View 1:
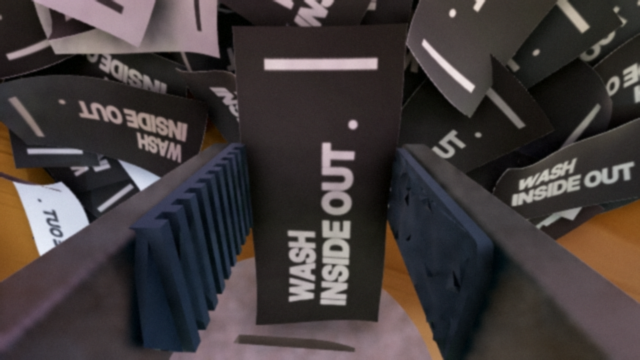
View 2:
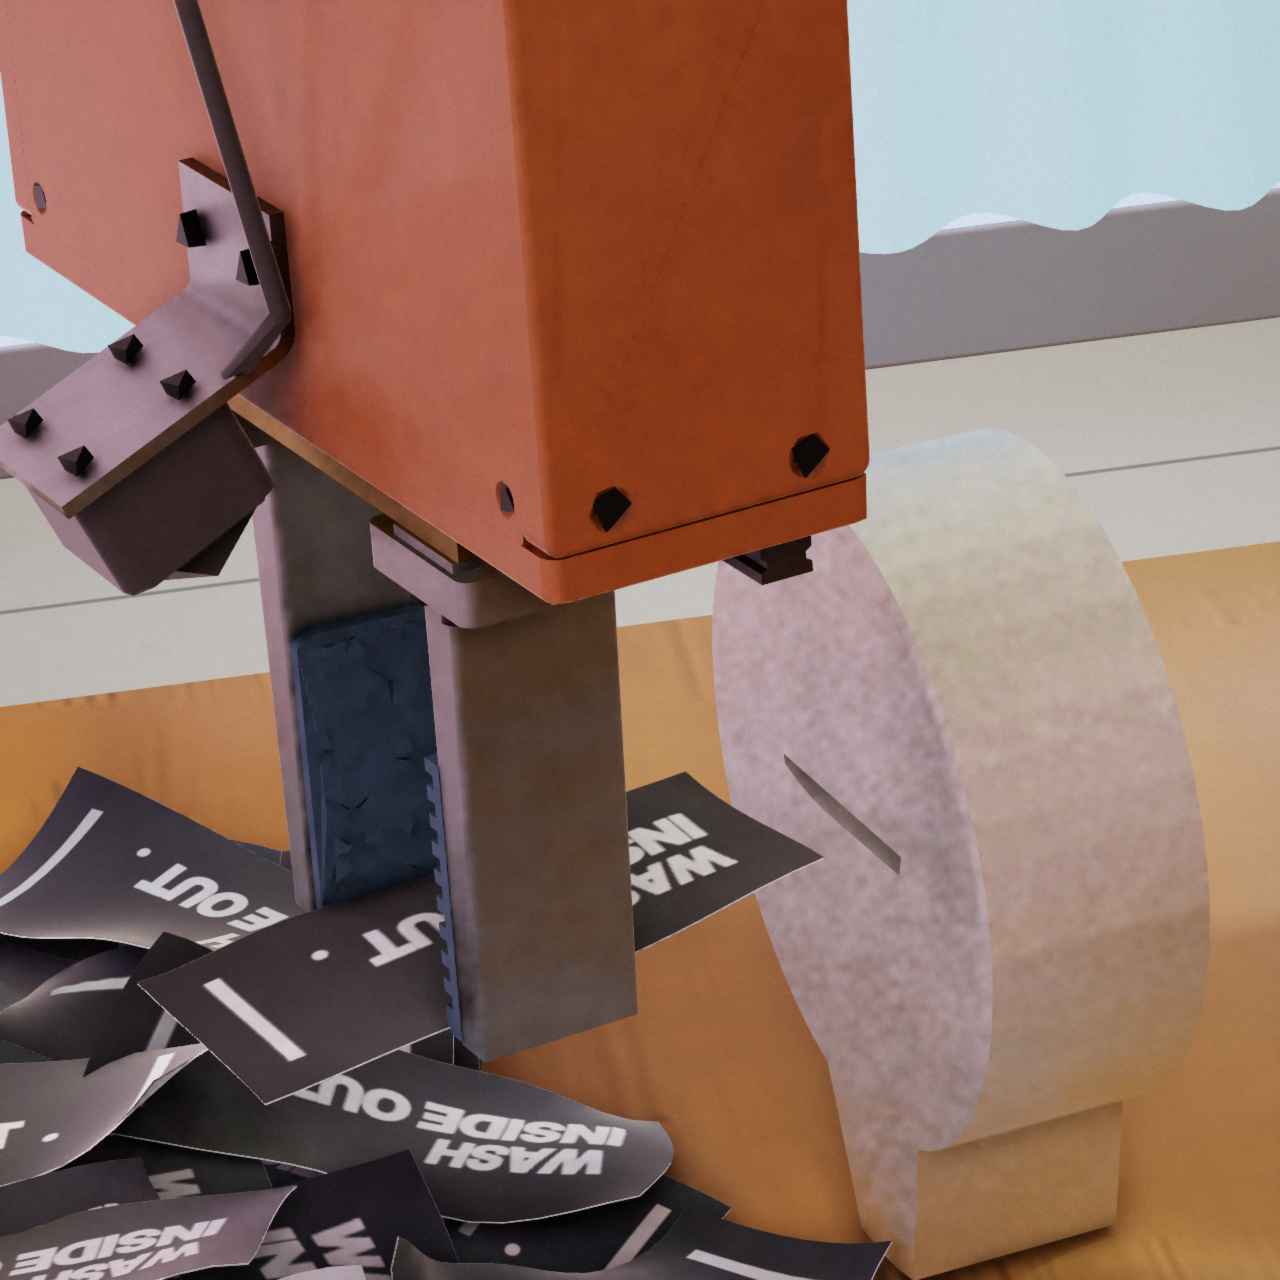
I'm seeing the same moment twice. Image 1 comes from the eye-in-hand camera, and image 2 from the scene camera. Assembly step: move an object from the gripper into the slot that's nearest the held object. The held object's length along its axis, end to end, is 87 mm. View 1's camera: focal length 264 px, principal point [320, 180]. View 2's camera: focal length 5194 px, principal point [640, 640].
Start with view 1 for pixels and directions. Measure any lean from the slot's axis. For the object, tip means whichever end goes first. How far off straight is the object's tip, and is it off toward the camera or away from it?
3.7°, toward the camera
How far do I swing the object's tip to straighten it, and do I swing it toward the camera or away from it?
3.7°, away from the camera
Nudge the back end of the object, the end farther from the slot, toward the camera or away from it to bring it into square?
Toward the camera
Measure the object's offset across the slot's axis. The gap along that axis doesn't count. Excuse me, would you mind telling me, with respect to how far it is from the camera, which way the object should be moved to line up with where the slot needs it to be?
Nearer the camera
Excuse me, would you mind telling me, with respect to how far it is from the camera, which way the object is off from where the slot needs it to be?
Too far from the camera
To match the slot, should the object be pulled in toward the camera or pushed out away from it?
Pulled in
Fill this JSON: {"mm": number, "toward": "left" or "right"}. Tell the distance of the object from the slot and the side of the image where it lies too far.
{"mm": 6.1, "toward": "right"}
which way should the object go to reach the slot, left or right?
left
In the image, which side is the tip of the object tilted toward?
Right
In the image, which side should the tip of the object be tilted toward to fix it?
Left
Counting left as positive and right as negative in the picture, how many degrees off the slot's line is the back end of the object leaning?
8.0°
